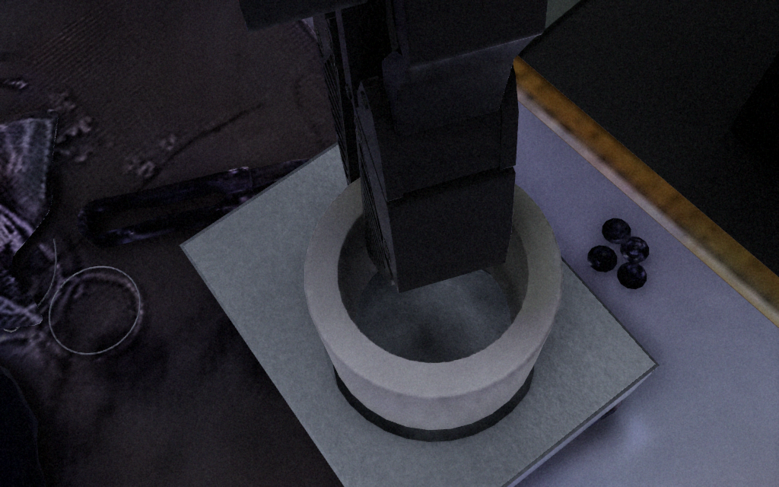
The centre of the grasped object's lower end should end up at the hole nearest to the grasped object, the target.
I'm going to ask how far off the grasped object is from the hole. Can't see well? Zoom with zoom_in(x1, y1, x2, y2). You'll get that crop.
zoom_in(250, 80, 630, 460)
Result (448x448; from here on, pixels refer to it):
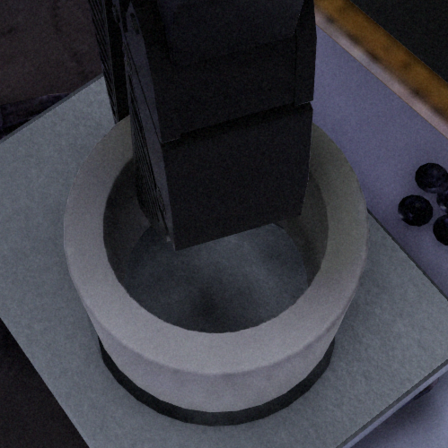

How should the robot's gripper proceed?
It's lined up and straight, so push it straight in.

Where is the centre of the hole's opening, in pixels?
[215, 294]

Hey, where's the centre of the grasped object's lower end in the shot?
[215, 285]

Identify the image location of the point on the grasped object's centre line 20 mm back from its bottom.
[215, 260]

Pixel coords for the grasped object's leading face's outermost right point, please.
[342, 284]

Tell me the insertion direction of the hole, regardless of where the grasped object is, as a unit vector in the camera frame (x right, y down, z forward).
[0.05, 0.39, 0.92]

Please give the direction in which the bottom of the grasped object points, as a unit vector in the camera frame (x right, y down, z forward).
[0.05, 0.38, 0.92]

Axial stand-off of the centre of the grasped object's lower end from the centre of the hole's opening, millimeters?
7.5 mm

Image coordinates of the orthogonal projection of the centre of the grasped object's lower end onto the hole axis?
[215, 285]

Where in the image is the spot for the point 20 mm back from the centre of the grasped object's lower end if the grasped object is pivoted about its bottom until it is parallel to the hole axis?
[214, 259]

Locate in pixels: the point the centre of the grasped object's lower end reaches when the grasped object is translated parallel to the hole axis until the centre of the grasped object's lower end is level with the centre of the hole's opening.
[215, 293]
